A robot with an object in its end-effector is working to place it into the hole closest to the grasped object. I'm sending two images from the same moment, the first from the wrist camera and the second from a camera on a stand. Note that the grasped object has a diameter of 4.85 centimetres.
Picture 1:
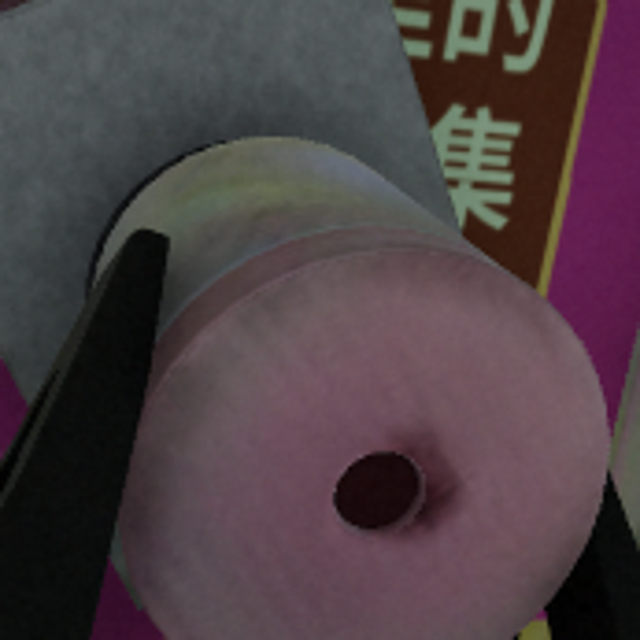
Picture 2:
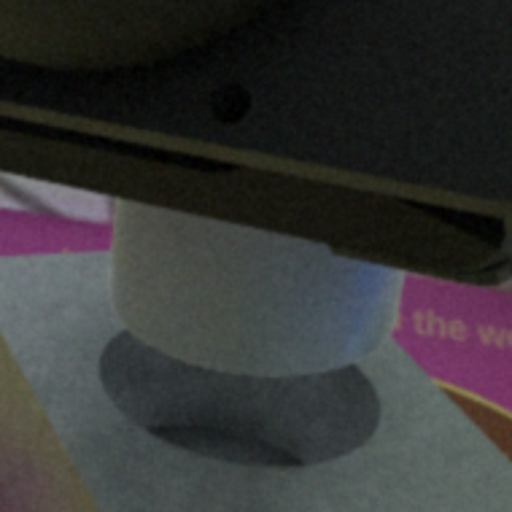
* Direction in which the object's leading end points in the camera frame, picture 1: [-0.25, -0.30, 0.92]
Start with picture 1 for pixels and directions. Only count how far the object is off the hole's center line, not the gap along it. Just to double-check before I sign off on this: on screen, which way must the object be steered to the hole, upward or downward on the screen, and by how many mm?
Downward, 3 mm
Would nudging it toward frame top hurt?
Yes
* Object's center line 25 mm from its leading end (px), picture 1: (305, 371)
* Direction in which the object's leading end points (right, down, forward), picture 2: [-0.01, 0.81, 0.58]
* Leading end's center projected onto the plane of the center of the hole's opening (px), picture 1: (242, 278)
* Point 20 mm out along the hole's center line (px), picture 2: (261, 282)
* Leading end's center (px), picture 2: (249, 305)
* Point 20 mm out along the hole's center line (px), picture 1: (282, 339)
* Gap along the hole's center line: 1.4 cm
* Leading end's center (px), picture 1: (265, 305)
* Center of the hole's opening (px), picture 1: (246, 297)
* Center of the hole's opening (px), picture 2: (238, 383)
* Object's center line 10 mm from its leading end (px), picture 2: (256, 252)
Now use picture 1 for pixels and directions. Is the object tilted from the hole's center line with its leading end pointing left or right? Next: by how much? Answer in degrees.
Right, 4°
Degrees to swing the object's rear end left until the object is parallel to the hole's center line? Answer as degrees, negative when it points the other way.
-4
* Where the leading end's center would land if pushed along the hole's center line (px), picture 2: (233, 373)
